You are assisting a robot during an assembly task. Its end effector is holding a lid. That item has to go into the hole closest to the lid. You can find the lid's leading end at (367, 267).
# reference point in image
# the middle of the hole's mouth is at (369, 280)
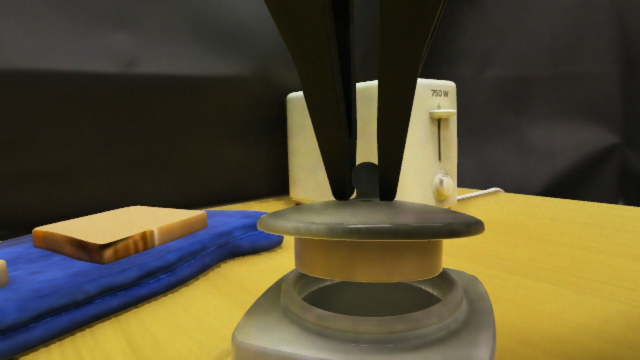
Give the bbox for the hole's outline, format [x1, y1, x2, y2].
[294, 255, 447, 314]
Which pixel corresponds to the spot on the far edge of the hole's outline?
(368, 255)
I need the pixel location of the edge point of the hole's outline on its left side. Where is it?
(294, 279)
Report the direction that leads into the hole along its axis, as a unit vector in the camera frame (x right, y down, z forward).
[0.04, 0.99, 0.13]
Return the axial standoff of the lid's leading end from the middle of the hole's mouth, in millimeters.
6 mm
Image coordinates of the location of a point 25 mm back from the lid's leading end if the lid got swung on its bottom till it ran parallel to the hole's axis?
(364, 169)
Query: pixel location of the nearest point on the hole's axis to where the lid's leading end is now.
(368, 258)
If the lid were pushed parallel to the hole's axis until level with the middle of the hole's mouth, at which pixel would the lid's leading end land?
(367, 289)
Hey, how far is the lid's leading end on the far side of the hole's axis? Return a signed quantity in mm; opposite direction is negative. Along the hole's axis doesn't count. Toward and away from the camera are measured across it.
-7
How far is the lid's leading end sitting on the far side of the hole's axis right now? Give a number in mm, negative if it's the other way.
-7
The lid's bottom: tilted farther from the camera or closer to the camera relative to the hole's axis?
closer
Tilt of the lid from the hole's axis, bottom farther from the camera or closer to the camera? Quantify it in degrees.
closer, 10 deg
